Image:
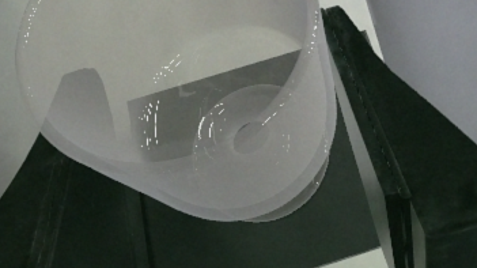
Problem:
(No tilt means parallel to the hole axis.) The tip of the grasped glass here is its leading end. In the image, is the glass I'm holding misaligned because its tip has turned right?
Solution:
Yes

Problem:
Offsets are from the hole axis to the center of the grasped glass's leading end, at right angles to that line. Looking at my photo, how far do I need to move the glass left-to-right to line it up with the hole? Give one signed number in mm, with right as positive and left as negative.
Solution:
-2.0 mm

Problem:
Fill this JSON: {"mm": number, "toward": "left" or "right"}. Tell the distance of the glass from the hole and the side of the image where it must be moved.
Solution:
{"mm": 2.0, "toward": "left"}

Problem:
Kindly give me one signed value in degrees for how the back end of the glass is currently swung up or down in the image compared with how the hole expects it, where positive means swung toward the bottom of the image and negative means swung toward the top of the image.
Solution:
-3°

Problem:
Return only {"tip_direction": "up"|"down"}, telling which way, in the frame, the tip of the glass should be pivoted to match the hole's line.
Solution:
{"tip_direction": "up"}

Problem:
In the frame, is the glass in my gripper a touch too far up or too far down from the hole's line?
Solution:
down

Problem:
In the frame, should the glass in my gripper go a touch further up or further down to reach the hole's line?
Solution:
up
